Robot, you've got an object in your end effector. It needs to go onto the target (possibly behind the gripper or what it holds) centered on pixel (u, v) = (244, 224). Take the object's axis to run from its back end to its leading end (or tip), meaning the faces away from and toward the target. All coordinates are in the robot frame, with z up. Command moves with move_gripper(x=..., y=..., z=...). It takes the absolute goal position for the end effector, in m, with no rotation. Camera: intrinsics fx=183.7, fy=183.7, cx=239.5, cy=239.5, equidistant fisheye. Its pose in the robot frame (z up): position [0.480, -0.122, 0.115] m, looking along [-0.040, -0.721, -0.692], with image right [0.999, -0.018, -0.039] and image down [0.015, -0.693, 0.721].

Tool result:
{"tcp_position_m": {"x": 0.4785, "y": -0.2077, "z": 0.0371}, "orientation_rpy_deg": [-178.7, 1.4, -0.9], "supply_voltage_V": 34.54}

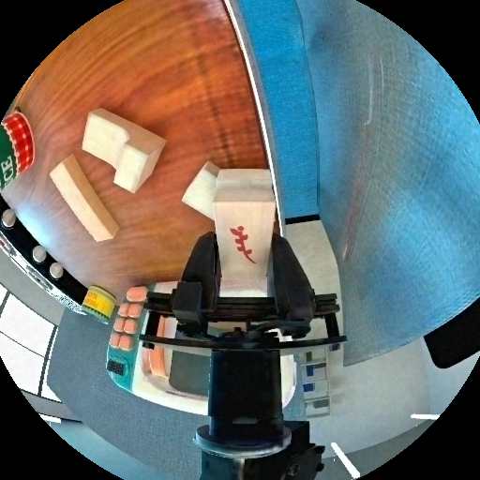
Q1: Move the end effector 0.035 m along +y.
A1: move_gripper(x=0.4785, y=-0.1727, z=0.0371)
